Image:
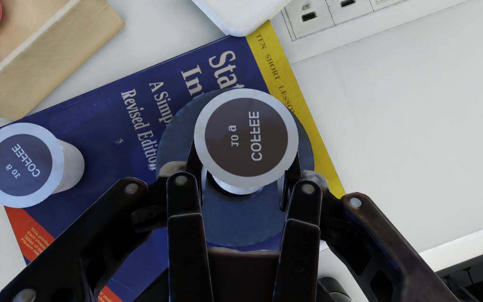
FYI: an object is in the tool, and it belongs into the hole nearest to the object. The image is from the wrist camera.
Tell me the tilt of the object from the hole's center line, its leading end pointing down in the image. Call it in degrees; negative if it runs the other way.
16

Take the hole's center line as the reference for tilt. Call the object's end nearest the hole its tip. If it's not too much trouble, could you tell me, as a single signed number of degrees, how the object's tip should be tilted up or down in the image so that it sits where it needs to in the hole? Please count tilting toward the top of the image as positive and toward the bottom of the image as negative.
+16°

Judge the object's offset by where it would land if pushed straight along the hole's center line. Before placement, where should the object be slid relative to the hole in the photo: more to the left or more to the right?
It should be slid more to the left.

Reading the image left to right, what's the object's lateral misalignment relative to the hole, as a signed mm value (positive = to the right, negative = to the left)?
+3.9 mm

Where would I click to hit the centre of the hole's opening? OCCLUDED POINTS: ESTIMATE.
[235, 166]

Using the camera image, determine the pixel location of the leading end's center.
[241, 163]

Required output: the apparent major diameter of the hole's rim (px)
71 px

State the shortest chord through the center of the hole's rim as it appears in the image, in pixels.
70 px

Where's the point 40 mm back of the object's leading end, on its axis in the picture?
[245, 140]

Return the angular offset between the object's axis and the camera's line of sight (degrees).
16 degrees

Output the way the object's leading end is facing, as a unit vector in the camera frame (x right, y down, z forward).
[-0.05, 0.31, 0.95]

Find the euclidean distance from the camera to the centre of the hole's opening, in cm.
20.2 cm

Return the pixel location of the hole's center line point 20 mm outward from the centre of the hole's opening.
[234, 166]

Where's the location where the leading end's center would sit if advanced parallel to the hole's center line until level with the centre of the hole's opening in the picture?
[241, 163]

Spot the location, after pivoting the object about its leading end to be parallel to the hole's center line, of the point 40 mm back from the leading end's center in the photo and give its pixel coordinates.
[241, 163]

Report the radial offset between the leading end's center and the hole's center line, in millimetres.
4.2 mm

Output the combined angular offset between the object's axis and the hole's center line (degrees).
16 degrees
